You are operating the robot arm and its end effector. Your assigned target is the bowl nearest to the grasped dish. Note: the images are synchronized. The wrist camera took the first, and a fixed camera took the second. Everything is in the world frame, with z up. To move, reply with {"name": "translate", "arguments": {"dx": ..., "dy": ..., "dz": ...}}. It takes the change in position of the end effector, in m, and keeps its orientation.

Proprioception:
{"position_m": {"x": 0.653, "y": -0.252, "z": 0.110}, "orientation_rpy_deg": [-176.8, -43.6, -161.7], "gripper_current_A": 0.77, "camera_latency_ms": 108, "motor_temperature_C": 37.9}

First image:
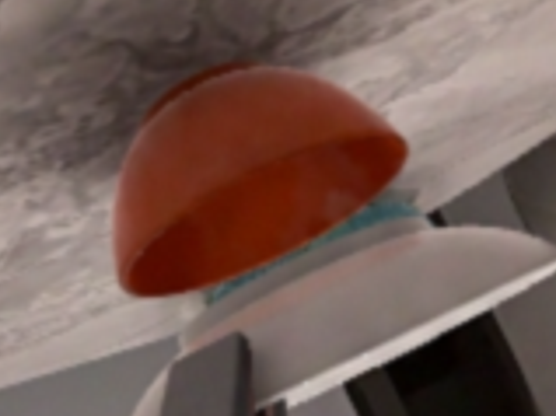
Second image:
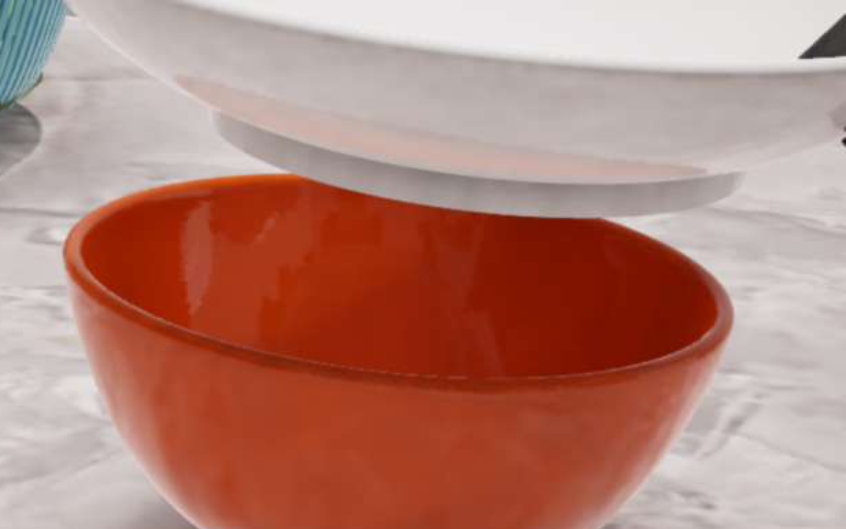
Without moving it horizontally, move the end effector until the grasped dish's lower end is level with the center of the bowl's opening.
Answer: {"name": "translate", "arguments": {"dx": 0.000, "dy": 0.000, "dz": -0.029}}
